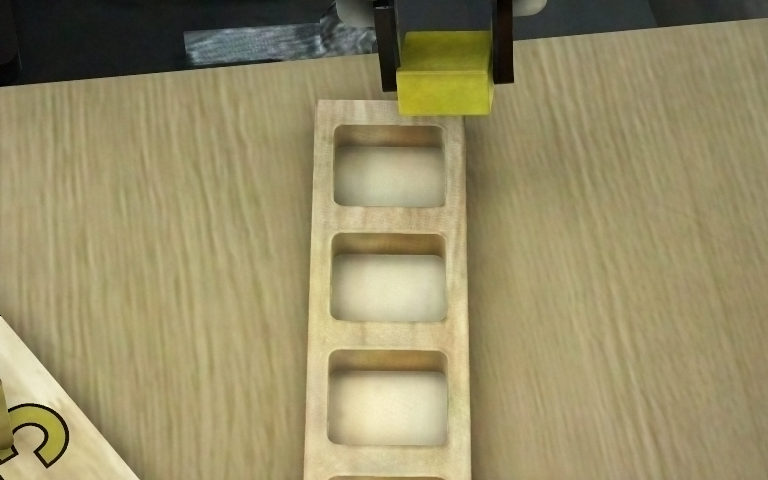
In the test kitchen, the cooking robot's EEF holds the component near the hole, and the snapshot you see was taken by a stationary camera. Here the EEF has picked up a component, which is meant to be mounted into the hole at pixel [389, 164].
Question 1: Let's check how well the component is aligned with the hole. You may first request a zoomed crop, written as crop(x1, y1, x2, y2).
crop(260, 0, 660, 400)
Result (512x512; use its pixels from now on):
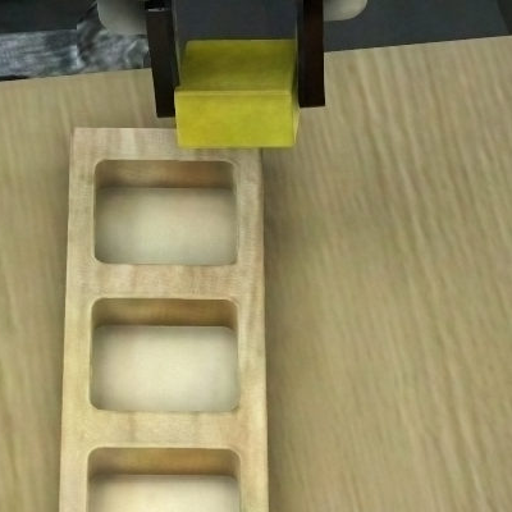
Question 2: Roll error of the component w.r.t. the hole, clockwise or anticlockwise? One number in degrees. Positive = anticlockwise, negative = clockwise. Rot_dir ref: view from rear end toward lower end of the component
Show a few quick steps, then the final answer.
Across its lower end, its midline runs from (184, 122) to (299, 121)
Matched to the hole, that would run from (184, 124) to (299, 118)
So it's rolled about 6° clockwise
Answer: -6
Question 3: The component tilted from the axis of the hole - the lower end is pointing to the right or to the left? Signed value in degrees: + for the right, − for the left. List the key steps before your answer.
Lower end at (241, 121)
10 mm back along its center line: (239, 88)
If it were straight, that would be at (242, 95)
The difference has a component of 3.2 px to the left
At about 3.73 px/mm, that's 3.2 / 3.73 = 0.9 mm
Its rear end leans asin(0.9 / 10) = 5° that way, so its lower end points to the right
Answer: 5
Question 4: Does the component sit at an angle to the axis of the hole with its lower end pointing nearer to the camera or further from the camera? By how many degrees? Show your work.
If it were straight, the component would be seen about 43° from end-on
It's seen about 61° from end-on
Its rear end leans 61 - 43 = 18° further from the camera, so its lower end points nearer to the camera
Answer: 18° nearer
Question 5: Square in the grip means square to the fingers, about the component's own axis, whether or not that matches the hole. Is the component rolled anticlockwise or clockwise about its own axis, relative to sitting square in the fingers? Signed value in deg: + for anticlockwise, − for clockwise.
-7
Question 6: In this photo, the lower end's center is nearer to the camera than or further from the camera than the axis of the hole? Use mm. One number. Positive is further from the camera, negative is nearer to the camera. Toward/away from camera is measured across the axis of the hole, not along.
8.3
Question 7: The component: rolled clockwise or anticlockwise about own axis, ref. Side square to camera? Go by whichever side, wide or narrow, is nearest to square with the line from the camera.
Clockwise
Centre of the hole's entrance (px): (165, 211)
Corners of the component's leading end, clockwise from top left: (191, 95), (304, 94), (294, 149), (177, 149)
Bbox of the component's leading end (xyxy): [177, 94, 304, 149]
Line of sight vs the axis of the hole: 42°
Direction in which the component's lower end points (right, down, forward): [0.08, 0.85, 0.53]
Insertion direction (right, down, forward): [0.00, 0.64, 0.77]
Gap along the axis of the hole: 27.6 mm
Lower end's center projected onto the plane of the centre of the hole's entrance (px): (239, 190)
